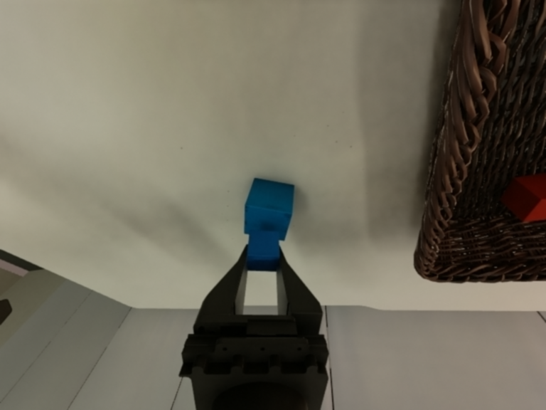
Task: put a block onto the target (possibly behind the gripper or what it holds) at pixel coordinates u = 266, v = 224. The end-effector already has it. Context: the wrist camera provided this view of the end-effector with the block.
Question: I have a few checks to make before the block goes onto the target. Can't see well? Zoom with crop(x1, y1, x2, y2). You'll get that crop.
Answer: crop(220, 180, 330, 290)
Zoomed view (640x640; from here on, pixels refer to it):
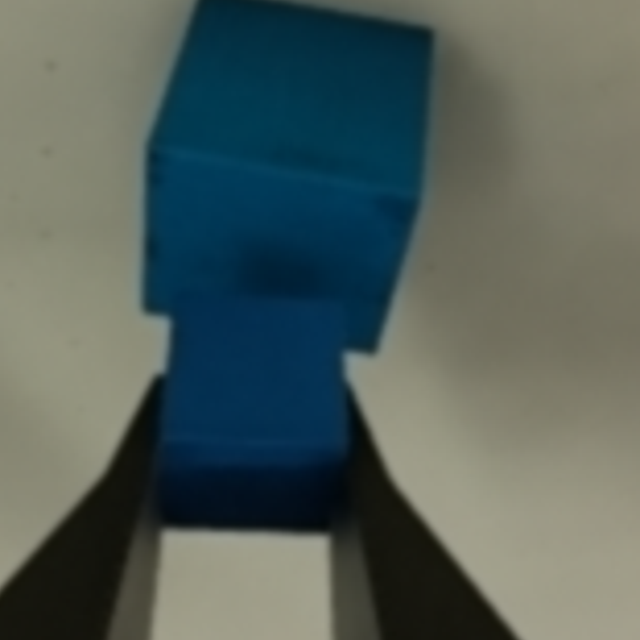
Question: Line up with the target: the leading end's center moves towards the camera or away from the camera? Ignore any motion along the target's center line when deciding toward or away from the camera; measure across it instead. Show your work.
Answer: Leading end at (253, 345), target at (269, 261)
Gap along the axis ≈ 18.1 mm
Pushed straight on, it lands at (269, 268)
Its miss has a component of 6.8 px away from the camera
Scale that way ≈ 3.32 px/mm
Offset = 6.8 / 3.32 = 2.0 mm
Final answer: Towards
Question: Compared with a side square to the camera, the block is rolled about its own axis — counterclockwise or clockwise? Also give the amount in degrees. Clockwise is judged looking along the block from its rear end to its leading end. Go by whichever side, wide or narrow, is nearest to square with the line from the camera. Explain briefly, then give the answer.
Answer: Across its leading end, its midline runs from (172, 341) to (333, 349)
Square to the camera, that would run from (172, 343) to (334, 347)
So it's rolled about 2° clockwise
Final answer: 2 degrees clockwise
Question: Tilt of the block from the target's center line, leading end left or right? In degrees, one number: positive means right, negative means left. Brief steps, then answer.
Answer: Leading end at (253, 345)
20 mm back along its center line: (250, 444)
If it were straight, that would be at (233, 442)
The difference has a component of 16.5 px right
At about 5.95 px/mm, that's 16.5 / 5.95 = 2.8 mm
Its rear end leans asin(2.8 / 20) = 8° that way, so its leading end points left
Final answer: -8
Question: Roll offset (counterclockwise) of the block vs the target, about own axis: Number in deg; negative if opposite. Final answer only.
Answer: 2
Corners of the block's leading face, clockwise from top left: (173, 289), (343, 299), (325, 394), (171, 387)
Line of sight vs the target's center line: 51 degrees
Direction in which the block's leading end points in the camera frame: [-0.01, -0.69, 0.72]
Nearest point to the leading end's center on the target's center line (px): (254, 338)
